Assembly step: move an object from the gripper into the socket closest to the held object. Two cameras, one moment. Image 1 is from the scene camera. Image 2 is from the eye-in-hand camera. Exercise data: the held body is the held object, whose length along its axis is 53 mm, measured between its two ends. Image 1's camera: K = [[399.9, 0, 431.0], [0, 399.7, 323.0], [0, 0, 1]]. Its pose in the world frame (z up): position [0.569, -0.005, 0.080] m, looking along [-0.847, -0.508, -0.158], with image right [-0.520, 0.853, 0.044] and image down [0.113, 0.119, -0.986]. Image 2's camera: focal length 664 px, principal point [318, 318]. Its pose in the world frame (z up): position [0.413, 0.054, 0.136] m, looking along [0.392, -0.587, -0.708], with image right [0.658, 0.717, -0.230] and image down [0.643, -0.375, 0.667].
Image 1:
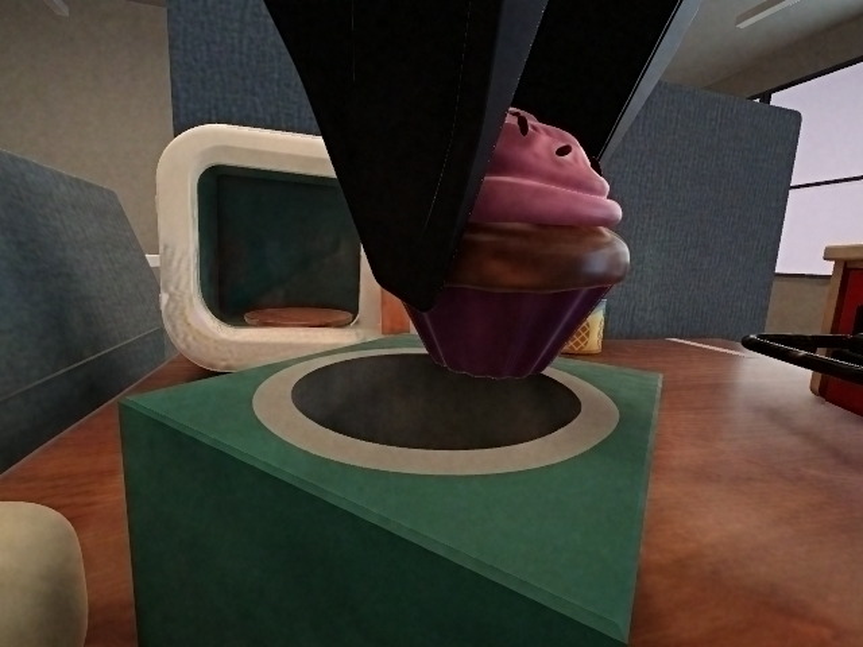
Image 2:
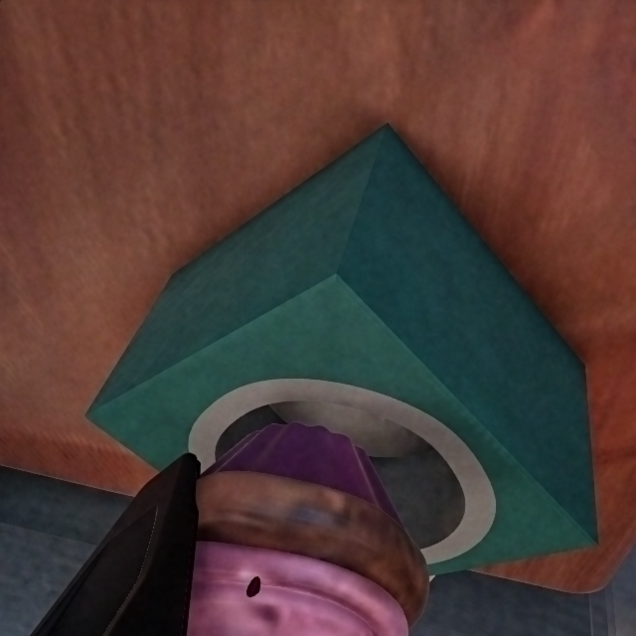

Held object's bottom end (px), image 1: [487, 359]
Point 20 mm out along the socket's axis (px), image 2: [316, 569]
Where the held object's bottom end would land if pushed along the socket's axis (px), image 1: [486, 375]

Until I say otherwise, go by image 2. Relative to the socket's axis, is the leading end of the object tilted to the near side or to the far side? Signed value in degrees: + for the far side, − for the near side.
0
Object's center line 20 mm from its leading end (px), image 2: [289, 548]

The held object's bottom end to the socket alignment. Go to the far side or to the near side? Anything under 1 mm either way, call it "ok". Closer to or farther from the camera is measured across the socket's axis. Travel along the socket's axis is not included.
Far side

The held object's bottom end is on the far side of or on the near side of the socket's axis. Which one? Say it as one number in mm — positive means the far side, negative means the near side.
-13.0
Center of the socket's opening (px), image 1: [436, 385]
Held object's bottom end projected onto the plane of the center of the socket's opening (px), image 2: [311, 444]
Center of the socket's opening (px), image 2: [336, 486]
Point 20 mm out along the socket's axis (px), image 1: [440, 290]

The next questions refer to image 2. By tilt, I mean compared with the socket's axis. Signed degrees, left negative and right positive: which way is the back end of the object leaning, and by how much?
+5°

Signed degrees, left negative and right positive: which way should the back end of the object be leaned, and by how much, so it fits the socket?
-5°
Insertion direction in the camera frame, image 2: [0.23, -0.67, 0.71]
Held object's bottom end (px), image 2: [307, 458]
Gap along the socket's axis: 3.7 mm
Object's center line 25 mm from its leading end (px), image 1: [496, 250]
